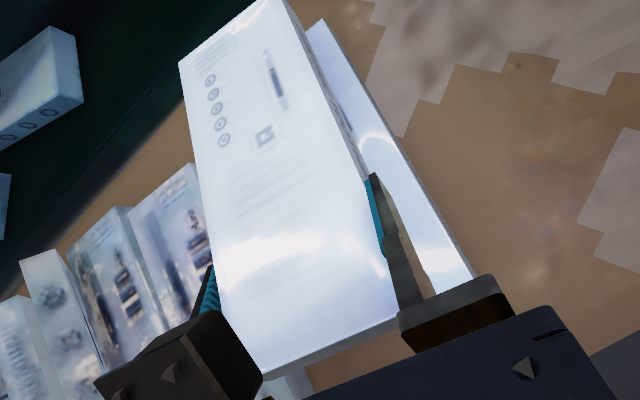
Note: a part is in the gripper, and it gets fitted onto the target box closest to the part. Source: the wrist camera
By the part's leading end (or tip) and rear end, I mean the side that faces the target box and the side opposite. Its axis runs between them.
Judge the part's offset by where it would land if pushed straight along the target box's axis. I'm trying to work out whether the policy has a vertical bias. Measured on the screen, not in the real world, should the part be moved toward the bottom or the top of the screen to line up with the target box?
Top

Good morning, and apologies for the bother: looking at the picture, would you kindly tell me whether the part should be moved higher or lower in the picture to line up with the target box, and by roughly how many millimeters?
Higher, by 5.5 mm

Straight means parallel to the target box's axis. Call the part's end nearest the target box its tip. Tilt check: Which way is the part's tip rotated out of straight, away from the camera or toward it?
The tip is rotated 9.2° toward the camera.

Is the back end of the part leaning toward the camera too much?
No

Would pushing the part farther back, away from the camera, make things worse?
Yes

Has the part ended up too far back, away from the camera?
Yes

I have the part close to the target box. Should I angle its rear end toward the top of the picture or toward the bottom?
Bottom

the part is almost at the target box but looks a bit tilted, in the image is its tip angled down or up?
its tip is angled down.
